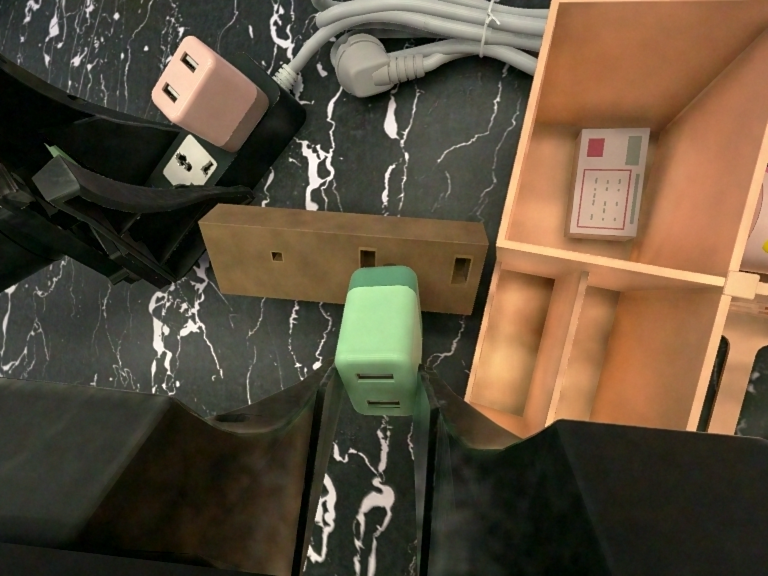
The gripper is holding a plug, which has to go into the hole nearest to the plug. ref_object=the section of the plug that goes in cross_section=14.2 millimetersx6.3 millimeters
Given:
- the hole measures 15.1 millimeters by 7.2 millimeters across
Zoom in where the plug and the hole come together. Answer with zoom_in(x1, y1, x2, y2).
zoom_in(300, 210, 450, 360)
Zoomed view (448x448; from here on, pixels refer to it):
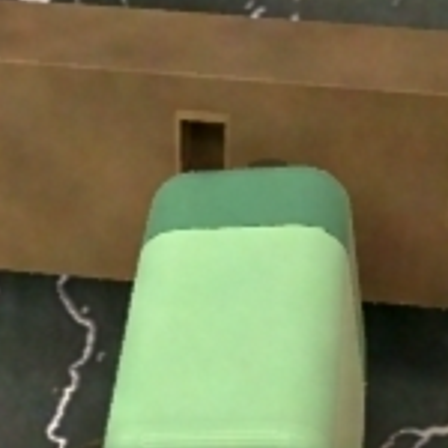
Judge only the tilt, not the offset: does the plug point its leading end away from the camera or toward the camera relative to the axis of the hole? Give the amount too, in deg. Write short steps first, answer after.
Leading end at (274, 192)
30 mm back along its center line: (258, 338)
If it were straight, that would be at (257, 319)
The difference has a component of 19.7 px away from the camera
At about 5.38 px/mm, that's 19.7 / 5.38 = 3.7 mm
Its tail end leans asin(3.7 / 30) = 7° that way, so its leading end points toward the camera
Answer: toward, 7°
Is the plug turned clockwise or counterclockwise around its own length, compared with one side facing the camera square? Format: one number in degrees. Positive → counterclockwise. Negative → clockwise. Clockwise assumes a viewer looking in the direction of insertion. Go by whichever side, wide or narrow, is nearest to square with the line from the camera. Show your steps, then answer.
Across its leading end, its midline runs from (254, 193) to (293, 191)
Square to the camera, that would run from (254, 190) to (293, 194)
So it's rolled about 12° counterclockwise
Answer: +12
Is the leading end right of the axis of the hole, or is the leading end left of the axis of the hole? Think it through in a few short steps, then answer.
Leading end at (274, 192), hole at (202, 161)
Gap along the axis ≈ 4.0 mm
Pushed straight in, it lands at (276, 178)
Its miss has a component of 75.4 px right
Scale that way ≈ 6.21 px/mm
Offset = 75.4 / 6.21 = 12.1 mm
Answer: right
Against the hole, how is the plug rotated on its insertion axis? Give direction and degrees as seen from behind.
Anticlockwise 10°
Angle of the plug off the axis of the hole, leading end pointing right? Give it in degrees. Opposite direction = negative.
-1
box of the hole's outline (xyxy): [179, 119, 225, 201]
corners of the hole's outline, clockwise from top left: (179, 119), (225, 122), (223, 201), (180, 197)
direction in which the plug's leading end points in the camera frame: [0.09, -0.70, 0.71]
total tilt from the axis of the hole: 7°
